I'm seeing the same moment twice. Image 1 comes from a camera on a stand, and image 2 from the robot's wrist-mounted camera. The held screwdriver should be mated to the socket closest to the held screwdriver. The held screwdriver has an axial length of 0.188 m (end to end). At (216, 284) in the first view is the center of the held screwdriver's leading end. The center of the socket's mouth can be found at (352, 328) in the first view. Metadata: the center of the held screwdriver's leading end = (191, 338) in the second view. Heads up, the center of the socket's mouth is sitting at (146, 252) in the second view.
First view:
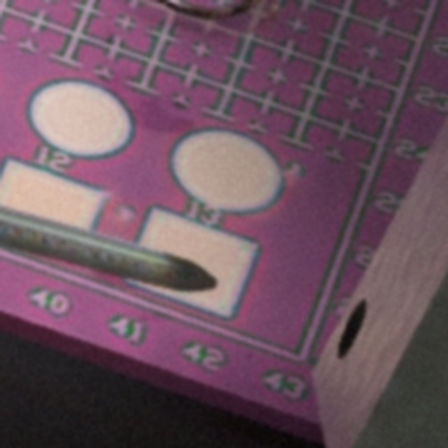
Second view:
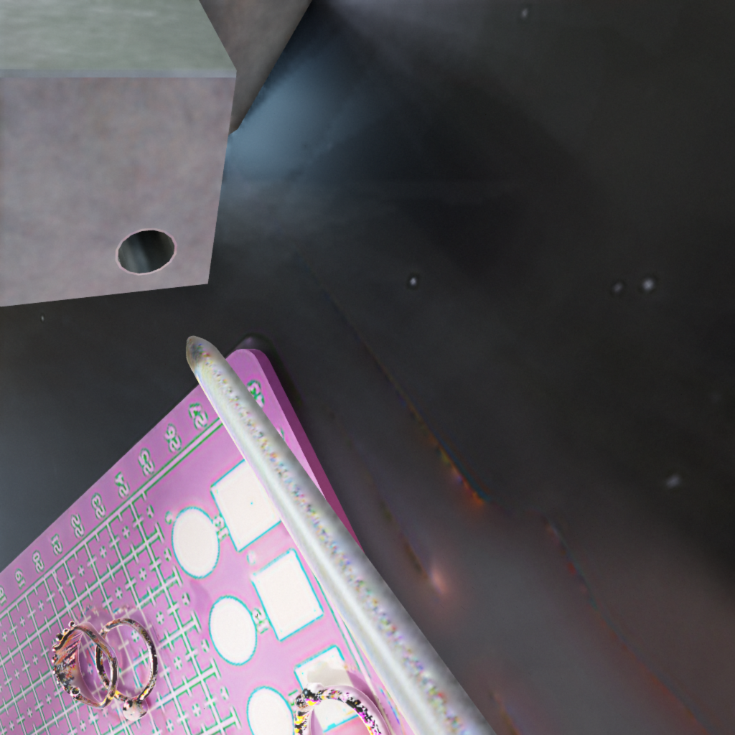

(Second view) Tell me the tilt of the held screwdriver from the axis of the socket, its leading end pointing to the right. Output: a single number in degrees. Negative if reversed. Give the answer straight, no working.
-6

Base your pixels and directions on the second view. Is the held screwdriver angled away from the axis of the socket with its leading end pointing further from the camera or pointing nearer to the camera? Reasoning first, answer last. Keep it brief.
If it were straight, the held screwdriver would be seen about 51° from end-on
It's seen about 35° from end-on
Its rear end leans 51 - 35 = 16° nearer to the camera, so its leading end points further from the camera
Answer: Further

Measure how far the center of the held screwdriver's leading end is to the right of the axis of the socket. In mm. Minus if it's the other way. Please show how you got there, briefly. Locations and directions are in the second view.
Leading end at (191, 338), socket at (146, 252)
Gap along the axis ≈ 16.2 mm
Pushed straight in, it lands at (157, 247)
Its miss has a component of 12.6 px to the right
Scale that way ≈ 7.82 px/mm
Offset = 12.6 / 7.82 = 1.6 mm
Answer: 1.6
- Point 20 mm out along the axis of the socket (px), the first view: (191, 257)
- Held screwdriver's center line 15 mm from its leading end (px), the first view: (101, 251)
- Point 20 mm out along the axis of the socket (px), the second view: (187, 367)
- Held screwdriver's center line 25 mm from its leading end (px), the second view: (269, 464)
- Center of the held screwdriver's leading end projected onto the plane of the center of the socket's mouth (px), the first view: (346, 342)
